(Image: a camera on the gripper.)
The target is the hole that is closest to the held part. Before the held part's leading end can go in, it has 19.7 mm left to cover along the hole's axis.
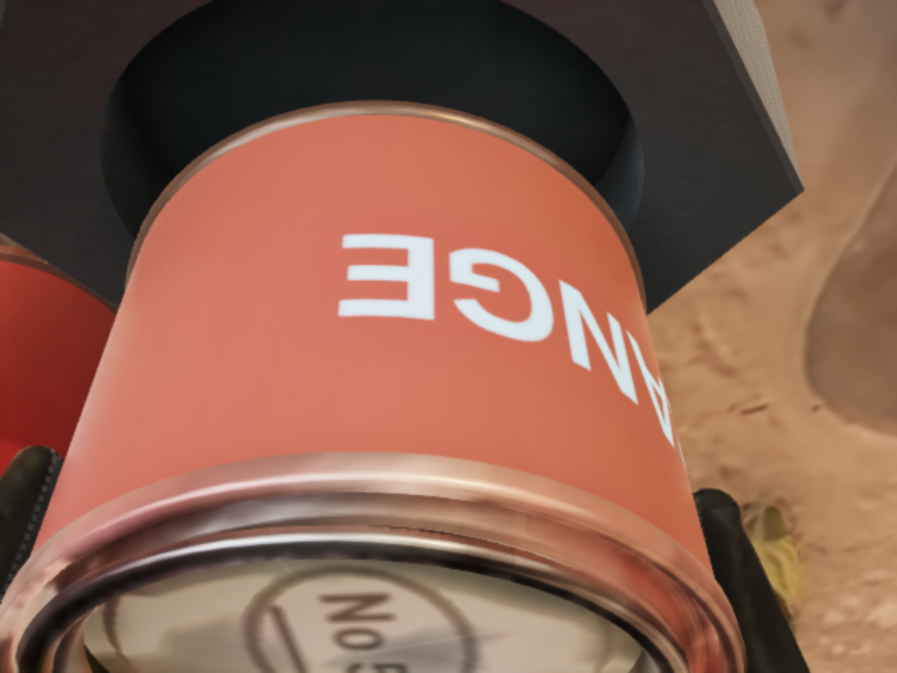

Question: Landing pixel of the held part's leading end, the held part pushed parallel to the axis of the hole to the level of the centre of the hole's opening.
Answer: (392, 233)
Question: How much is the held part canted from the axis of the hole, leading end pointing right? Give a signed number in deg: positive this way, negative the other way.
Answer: 1
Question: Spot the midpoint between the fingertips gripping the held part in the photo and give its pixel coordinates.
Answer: (381, 486)
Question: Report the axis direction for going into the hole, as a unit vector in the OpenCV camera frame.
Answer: [0.00, -0.84, 0.54]
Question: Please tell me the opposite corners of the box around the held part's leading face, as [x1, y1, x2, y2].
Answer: [129, 98, 644, 497]
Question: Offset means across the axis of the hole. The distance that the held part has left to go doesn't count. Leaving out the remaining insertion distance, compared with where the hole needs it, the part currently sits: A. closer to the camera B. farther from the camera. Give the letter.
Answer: B
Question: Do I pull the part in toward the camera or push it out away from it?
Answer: Pull it in toward the camera, 8.0 mm.
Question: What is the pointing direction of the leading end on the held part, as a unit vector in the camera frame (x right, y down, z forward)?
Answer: [0.00, -0.66, 0.75]
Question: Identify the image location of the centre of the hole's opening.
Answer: (375, 200)
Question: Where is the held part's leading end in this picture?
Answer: (388, 331)
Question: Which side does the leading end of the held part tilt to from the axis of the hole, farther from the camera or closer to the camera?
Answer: farther
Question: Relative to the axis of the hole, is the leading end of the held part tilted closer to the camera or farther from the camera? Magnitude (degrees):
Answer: farther, 15°
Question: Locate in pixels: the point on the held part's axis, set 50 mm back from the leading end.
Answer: (370, 609)
